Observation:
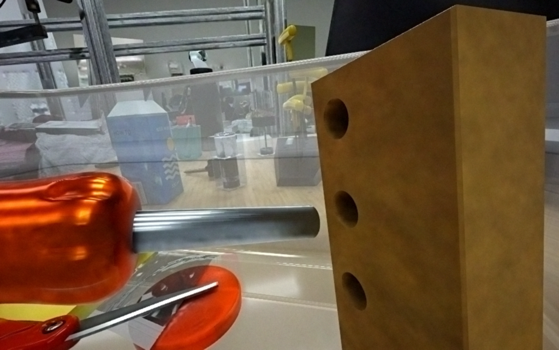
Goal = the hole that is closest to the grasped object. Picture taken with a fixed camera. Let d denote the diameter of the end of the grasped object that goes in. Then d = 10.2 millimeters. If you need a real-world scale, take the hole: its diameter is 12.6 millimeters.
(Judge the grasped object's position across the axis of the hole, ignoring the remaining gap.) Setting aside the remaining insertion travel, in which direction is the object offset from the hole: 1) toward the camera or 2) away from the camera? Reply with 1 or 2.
2
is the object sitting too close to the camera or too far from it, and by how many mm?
too far from the camera, 2 mm
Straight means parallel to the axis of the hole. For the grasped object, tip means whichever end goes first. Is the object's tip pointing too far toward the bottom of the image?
Yes
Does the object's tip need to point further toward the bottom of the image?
No
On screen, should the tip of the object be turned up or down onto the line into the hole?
up
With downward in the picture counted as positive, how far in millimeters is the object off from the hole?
+1 mm
